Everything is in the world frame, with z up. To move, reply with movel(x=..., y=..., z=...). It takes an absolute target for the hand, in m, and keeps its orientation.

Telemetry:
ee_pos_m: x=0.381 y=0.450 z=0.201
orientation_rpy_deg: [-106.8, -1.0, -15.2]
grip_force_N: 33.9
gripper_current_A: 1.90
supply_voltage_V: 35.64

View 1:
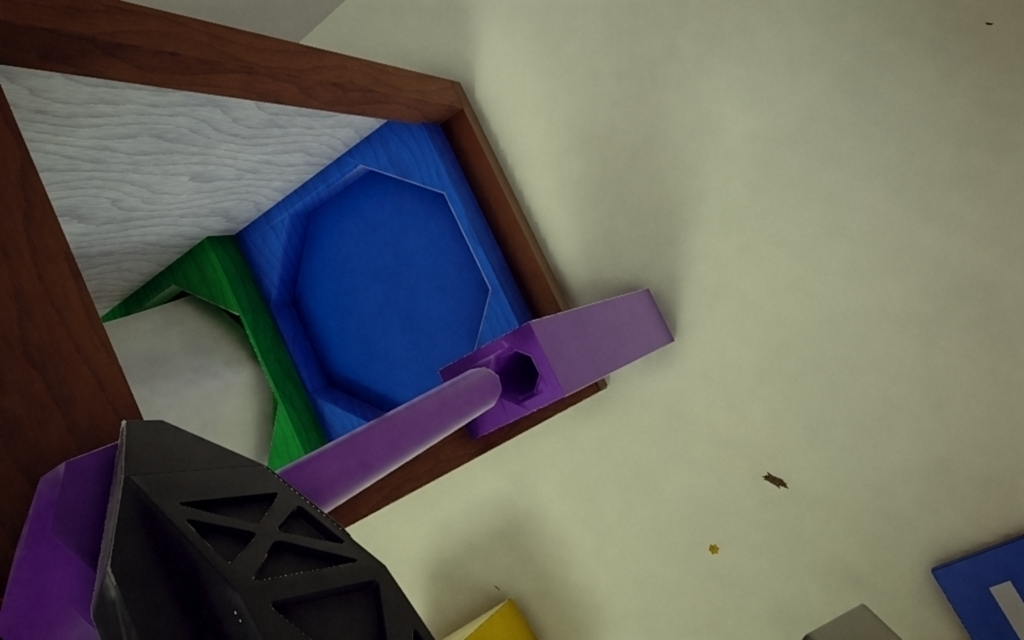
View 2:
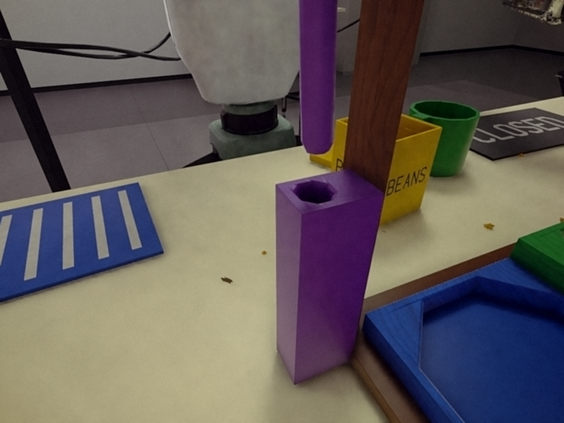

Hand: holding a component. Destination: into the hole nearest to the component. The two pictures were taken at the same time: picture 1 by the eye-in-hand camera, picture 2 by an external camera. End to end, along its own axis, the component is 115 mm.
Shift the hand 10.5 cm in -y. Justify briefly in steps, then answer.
Now at x=0.381 y=0.450 z=0.201
Move by x=0.000 y=-0.105 z=0.000
x: 0.381 + 0.000 = 0.381
y: 0.450 - 0.105 = 0.345
z: 0.201 + 0.000 = 0.201
=> movel(x=0.381, y=0.345, z=0.201)
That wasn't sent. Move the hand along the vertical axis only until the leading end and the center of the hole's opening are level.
movel(x=0.381, y=0.450, z=0.187)
